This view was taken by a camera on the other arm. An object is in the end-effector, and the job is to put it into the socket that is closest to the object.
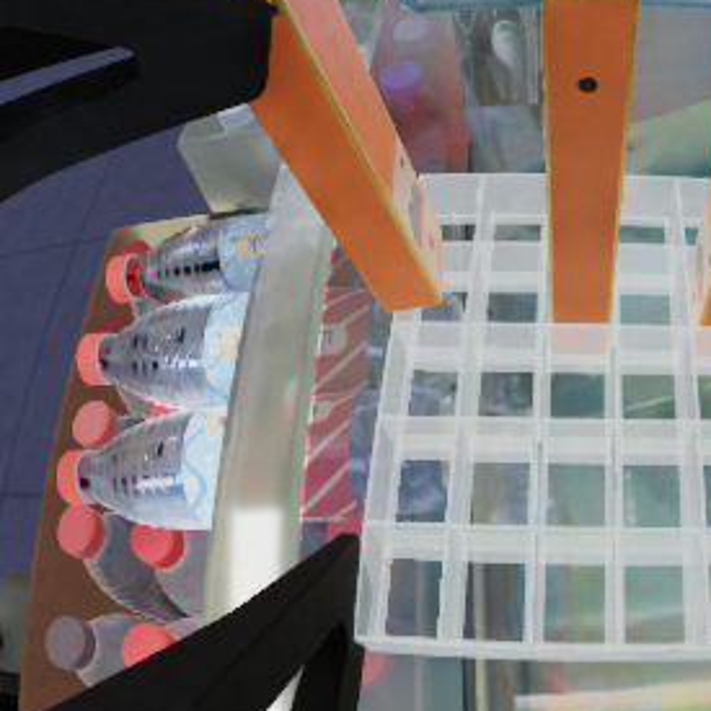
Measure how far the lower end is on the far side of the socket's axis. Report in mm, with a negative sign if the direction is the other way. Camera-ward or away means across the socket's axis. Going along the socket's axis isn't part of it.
1

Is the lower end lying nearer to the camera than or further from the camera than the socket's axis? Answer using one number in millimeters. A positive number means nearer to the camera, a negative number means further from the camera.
-1

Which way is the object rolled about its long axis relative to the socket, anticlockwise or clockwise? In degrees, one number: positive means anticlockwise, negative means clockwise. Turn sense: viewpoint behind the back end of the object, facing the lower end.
7

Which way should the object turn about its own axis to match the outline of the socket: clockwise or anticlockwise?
Clockwise

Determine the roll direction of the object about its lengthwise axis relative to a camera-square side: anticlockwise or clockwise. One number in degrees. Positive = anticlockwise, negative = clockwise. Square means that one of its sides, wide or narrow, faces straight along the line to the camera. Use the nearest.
-25

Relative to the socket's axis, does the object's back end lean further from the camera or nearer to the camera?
Nearer

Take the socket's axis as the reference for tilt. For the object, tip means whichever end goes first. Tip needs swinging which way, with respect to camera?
Toward the camera.

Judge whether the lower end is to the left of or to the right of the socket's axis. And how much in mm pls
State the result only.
Left, 3 mm

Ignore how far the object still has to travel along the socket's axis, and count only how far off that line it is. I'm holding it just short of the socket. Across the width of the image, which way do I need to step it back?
To the right.

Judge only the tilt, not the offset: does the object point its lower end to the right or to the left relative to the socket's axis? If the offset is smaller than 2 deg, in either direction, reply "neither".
Right

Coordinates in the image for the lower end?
(415,271)

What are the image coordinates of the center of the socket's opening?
(435,281)

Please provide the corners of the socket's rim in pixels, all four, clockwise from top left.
(409,244), (473,244), (464,321), (396,321)

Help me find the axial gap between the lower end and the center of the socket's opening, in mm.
3 mm

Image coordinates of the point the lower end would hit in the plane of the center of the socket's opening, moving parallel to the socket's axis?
(418,280)

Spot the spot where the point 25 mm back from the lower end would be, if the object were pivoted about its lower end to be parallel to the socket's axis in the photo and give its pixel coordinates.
(390,180)

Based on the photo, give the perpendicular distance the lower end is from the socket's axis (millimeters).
4 mm
